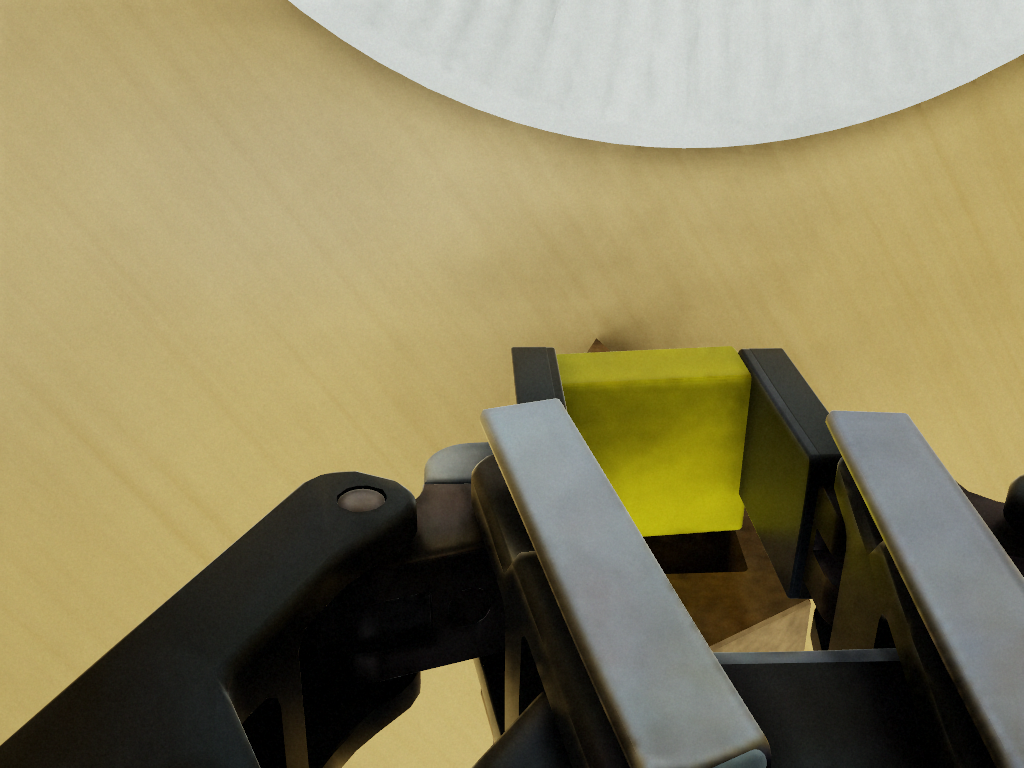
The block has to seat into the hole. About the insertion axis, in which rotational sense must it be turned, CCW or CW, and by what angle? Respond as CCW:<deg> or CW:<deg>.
CW:7.4
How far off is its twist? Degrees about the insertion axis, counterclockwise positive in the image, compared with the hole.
+7.4
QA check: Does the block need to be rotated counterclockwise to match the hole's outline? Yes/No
No
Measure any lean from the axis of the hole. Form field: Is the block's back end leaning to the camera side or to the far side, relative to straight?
The back end leans 4.6° to the far side.
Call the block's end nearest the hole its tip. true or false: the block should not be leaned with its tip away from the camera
false
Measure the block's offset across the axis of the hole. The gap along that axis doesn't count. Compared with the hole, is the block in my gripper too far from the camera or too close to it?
It's too far from the camera.
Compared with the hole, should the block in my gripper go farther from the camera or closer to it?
It should go closer to the camera.
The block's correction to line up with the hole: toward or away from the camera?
Toward
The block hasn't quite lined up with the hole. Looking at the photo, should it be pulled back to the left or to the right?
It should be pulled back to the right.
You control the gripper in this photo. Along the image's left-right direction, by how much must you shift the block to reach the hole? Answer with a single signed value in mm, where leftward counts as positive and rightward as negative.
-0.7 mm
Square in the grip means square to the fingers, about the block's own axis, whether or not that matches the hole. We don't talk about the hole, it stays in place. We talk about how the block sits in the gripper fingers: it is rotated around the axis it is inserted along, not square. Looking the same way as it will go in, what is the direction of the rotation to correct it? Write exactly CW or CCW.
CW
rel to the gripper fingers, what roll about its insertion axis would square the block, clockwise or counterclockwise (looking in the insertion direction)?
clockwise
